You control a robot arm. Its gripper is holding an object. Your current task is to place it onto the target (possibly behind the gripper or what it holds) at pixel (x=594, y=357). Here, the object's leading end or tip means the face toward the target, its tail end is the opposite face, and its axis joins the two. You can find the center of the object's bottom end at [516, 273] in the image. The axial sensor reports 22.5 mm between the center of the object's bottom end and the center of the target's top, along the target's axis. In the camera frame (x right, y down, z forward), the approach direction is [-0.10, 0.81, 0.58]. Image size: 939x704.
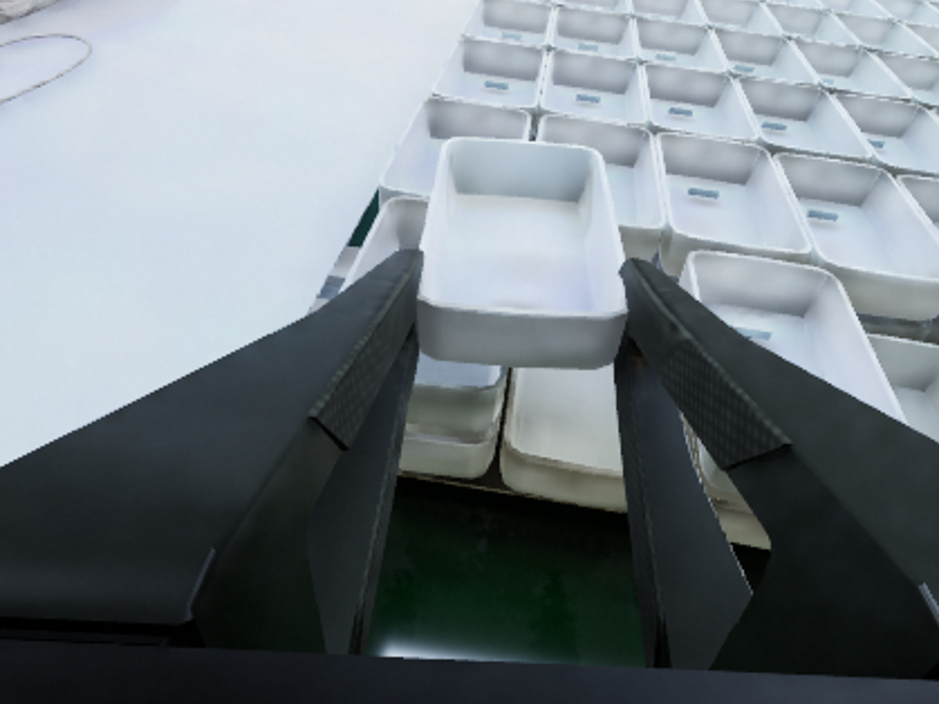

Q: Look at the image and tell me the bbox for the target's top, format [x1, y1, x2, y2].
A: [497, 264, 691, 489]
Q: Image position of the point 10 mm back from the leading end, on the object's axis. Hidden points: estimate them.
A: [519, 238]
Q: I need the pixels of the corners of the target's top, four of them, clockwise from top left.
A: [526, 264], [664, 285], [691, 489], [497, 457]
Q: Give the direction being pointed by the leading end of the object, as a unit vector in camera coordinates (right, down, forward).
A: [-0.08, 0.82, 0.57]
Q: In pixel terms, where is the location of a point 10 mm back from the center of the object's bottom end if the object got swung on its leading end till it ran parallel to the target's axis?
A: [520, 239]
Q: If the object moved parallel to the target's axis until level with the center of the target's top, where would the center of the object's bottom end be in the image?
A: [506, 341]
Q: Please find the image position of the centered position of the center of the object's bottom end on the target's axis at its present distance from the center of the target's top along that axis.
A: [612, 291]
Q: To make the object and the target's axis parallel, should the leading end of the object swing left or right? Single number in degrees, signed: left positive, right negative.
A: 1
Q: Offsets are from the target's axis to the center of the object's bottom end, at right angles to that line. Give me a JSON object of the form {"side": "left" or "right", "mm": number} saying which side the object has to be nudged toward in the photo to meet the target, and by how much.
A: {"side": "right", "mm": 21.8}
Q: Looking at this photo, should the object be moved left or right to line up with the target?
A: It should be moved right.
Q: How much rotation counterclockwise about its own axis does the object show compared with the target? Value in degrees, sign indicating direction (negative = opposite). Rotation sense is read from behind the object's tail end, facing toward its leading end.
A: 6
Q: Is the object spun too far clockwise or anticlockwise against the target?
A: anticlockwise
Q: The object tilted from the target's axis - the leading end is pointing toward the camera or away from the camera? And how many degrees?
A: 1 deg toward
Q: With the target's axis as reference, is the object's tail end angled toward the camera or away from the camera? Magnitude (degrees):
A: 1 deg away
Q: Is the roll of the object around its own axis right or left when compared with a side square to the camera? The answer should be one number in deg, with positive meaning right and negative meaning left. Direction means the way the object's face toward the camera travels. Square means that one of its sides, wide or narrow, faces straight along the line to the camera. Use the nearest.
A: 4
